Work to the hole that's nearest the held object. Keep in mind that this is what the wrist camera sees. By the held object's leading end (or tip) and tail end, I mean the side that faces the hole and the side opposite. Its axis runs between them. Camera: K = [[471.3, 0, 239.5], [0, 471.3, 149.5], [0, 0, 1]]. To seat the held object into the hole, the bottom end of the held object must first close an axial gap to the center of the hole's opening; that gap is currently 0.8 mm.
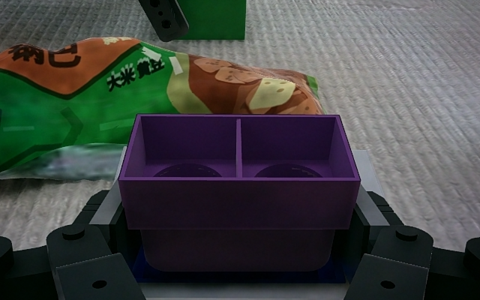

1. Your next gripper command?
Move the held object 2 mm left. Then push it straight in.
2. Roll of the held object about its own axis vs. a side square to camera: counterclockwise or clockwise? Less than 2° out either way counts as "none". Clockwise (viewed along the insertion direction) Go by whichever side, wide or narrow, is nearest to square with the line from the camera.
none
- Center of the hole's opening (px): (232, 238)
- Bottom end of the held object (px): (237, 237)
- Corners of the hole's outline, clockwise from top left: (143, 202), (320, 204), (336, 279), (128, 278)
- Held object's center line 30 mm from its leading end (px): (238, 168)
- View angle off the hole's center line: 41.2°
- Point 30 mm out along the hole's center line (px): (235, 170)
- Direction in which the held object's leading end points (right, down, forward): [-0.02, 0.79, 0.61]
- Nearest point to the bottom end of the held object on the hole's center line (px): (232, 236)
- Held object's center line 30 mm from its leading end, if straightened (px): (240, 169)
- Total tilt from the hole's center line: 1.1°
